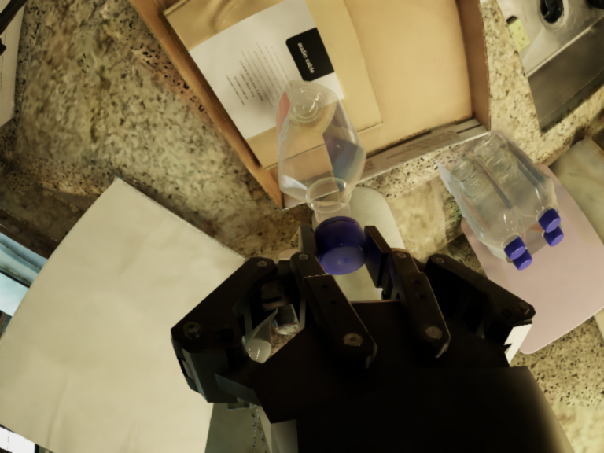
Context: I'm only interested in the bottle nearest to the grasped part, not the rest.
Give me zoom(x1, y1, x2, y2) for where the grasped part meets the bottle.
zoom(280, 190, 380, 290)
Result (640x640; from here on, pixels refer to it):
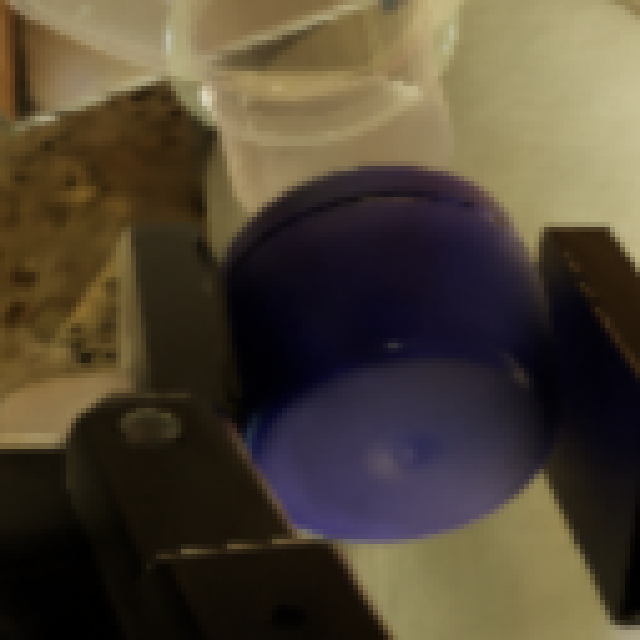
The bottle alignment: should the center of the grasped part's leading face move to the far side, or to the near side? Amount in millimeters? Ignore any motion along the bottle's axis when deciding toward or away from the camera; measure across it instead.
0 mm
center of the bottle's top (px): [342, 160]
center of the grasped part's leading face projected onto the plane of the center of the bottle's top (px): [343, 161]
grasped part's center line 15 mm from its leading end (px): [393, 396]
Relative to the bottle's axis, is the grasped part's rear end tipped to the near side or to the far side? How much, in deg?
4° to the near side
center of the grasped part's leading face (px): [370, 276]
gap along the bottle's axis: 15 mm
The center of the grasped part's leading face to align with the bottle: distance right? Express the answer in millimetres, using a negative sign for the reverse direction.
0
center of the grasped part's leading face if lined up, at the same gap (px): [369, 275]
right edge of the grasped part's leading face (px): [524, 243]
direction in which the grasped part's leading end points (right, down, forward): [-0.05, -0.69, 0.72]
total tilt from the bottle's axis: 4°
